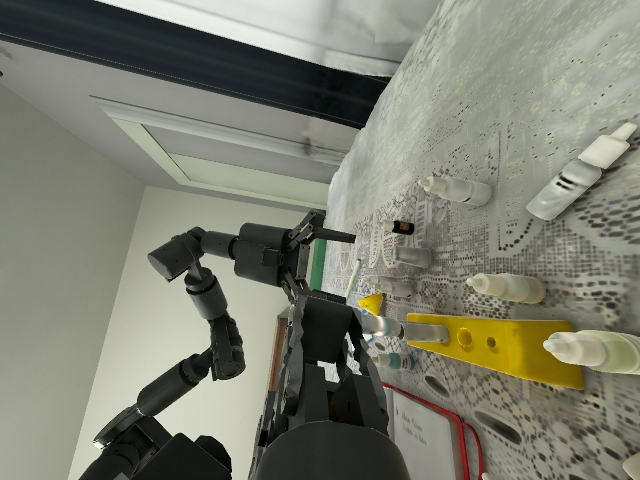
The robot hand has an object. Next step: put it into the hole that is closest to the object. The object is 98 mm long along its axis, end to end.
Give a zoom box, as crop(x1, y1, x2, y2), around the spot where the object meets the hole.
crop(320, 250, 480, 410)
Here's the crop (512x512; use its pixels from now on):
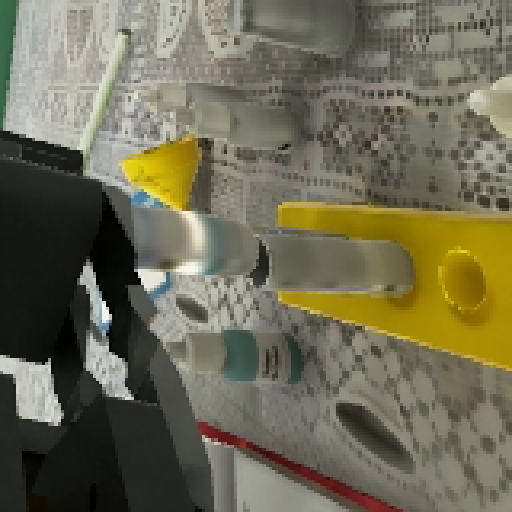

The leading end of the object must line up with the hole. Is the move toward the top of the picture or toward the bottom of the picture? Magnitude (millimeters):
3 mm down

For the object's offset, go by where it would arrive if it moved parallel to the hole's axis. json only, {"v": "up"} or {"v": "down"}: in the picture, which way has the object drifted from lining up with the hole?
{"v": "up"}

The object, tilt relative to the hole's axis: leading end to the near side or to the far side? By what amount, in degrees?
9° to the far side

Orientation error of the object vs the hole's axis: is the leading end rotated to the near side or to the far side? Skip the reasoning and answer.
Far side

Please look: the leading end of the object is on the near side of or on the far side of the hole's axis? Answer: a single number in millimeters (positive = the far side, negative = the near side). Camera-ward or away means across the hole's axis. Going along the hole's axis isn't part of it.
3

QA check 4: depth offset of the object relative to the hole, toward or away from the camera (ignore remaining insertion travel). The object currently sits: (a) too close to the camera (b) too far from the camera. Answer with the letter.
b
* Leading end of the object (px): (246, 249)
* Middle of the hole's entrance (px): (461, 279)
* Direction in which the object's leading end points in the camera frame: [0.93, 0.21, 0.31]
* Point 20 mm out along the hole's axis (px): (400, 274)
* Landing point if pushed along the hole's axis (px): (452, 268)
